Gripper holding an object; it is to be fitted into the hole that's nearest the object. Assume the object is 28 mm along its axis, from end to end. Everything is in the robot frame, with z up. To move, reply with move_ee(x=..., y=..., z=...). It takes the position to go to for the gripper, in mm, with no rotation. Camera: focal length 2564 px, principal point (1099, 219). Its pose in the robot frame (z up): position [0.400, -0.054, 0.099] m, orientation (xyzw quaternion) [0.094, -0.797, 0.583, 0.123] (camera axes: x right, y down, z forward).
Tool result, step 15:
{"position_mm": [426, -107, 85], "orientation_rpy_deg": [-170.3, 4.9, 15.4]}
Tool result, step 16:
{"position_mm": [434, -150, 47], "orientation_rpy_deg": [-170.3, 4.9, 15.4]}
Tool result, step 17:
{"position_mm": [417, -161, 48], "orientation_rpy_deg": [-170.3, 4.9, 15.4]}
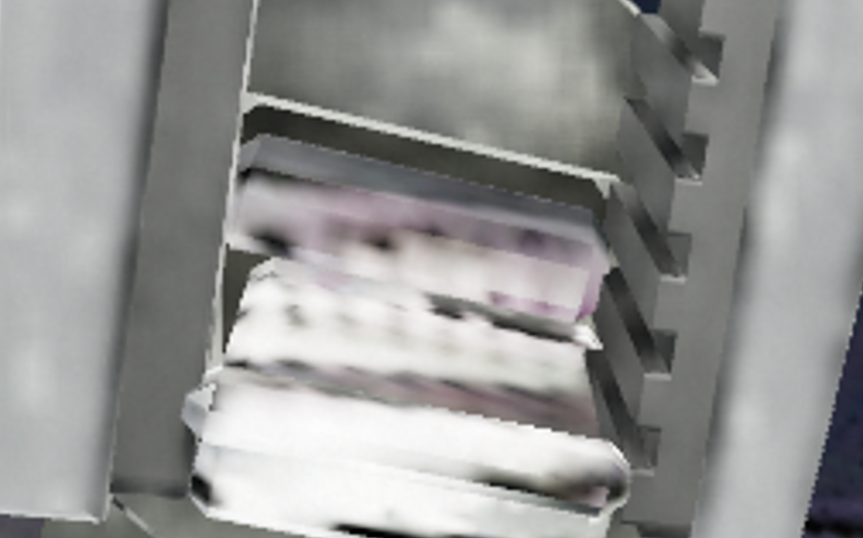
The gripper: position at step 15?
[426, -107, 85]

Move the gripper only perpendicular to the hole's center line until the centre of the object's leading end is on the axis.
move_ee(x=417, y=-161, z=48)

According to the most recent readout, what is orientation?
[-170.3, 4.9, 15.4]
